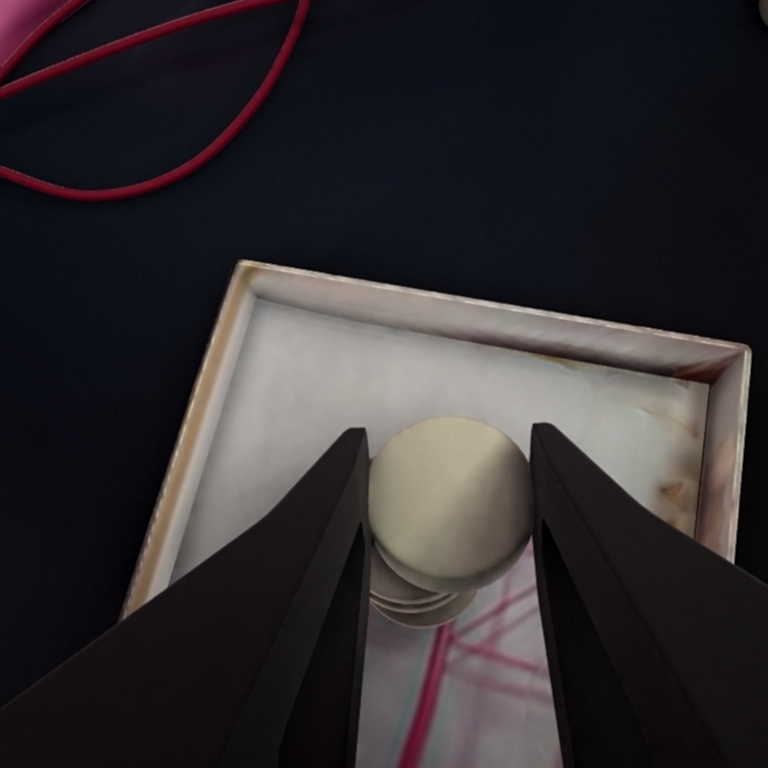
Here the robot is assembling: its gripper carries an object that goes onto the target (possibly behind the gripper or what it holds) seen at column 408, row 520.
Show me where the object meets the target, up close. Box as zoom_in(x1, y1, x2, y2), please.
zoom_in(260, 260, 730, 730)
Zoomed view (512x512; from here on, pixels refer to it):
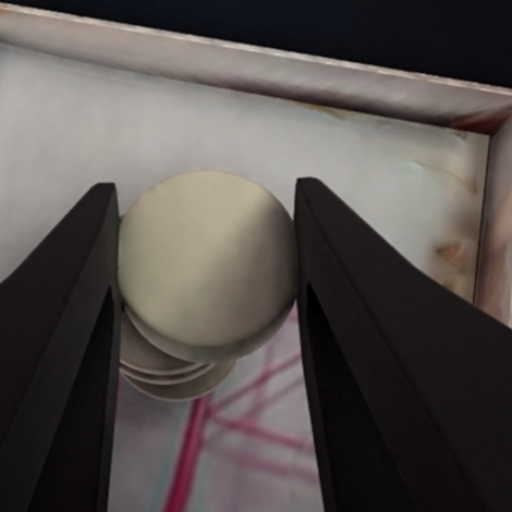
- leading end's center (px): [207, 276]
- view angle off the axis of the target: 10°
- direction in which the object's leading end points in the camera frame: [0.08, 0.48, 0.87]
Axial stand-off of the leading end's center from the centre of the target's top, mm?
Can't tell exactly when looking along the axis: about 1 to 15 mm. A side view would settle it.
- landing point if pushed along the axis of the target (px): [207, 283]
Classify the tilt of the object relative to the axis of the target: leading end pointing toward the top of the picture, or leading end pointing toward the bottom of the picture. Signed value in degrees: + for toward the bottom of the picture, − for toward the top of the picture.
10
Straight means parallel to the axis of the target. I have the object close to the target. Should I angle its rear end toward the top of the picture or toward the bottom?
Bottom
